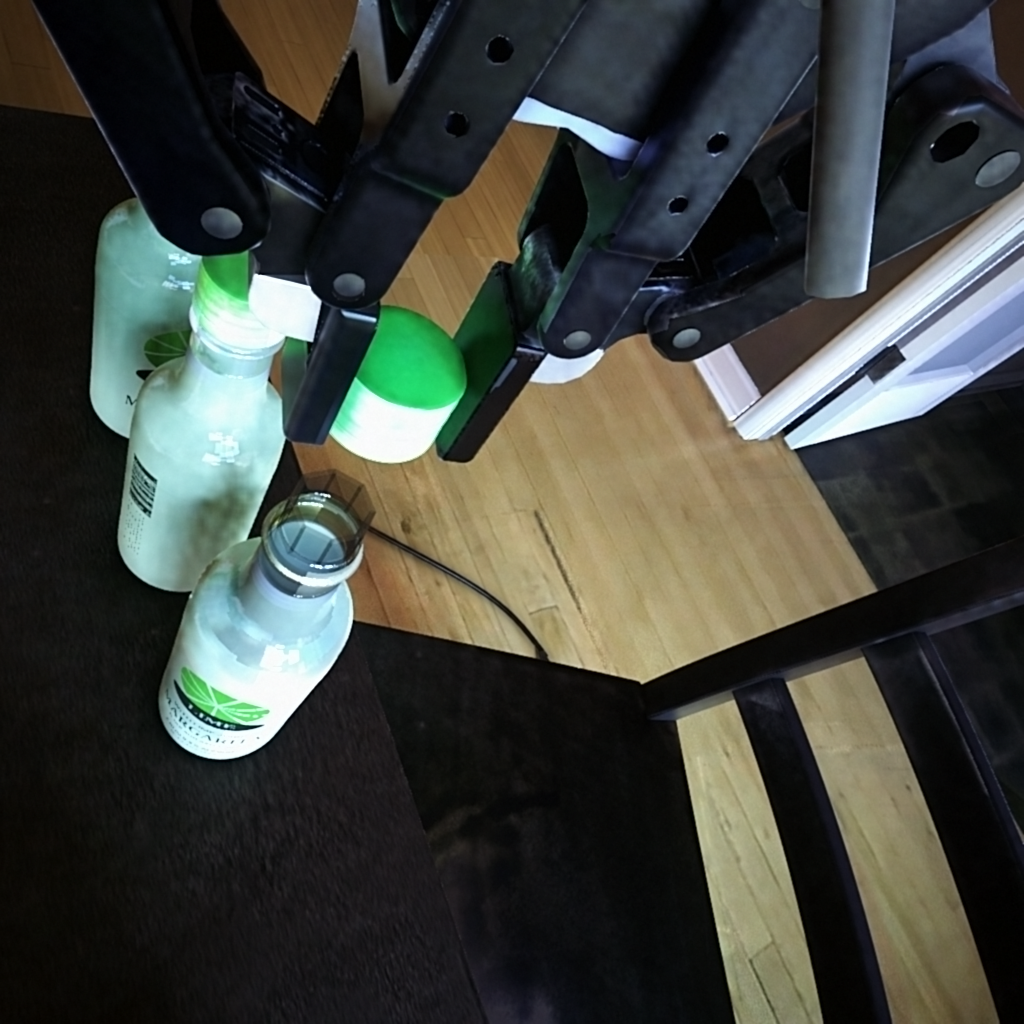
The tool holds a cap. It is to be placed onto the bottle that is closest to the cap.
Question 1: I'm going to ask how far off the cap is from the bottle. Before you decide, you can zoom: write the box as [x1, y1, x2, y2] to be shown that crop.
[190, 330, 520, 660]
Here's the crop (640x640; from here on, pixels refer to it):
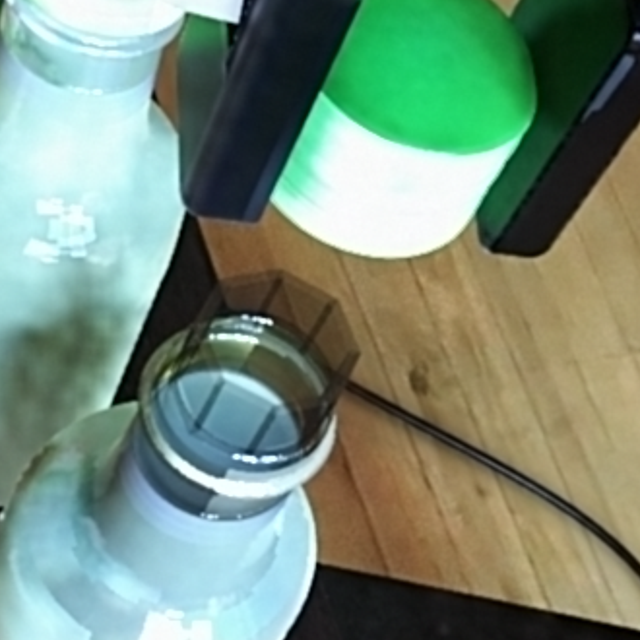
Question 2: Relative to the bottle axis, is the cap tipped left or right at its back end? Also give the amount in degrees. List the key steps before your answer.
Lower end at (363, 156)
10 mm back along its center line: (394, 97)
If it were straight, that would be at (395, 98)
The difference has a component of 0.8 px left
At about 10.16 px/mm, that's 0.8 / 10.16 = 0.1 mm
Its back end leans asin(0.1 / 10) = 1° that way, so its lower end points right
Answer: 1° left
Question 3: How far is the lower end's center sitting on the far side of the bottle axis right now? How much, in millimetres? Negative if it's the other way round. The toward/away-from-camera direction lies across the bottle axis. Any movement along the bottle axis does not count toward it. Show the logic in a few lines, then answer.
Lower end at (363, 156), bottle at (278, 339)
Gap along the axis ≈ 31.9 mm
Pushed straight on, it lands at (281, 306)
Its miss has a component of 30.7 px away from the camera
Scale that way ≈ 6.82 px/mm
Offset = 30.7 / 6.82 = 4.5 mm
Answer: 4.5
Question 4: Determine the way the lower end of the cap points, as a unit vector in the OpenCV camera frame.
[-0.45, 0.49, 0.75]
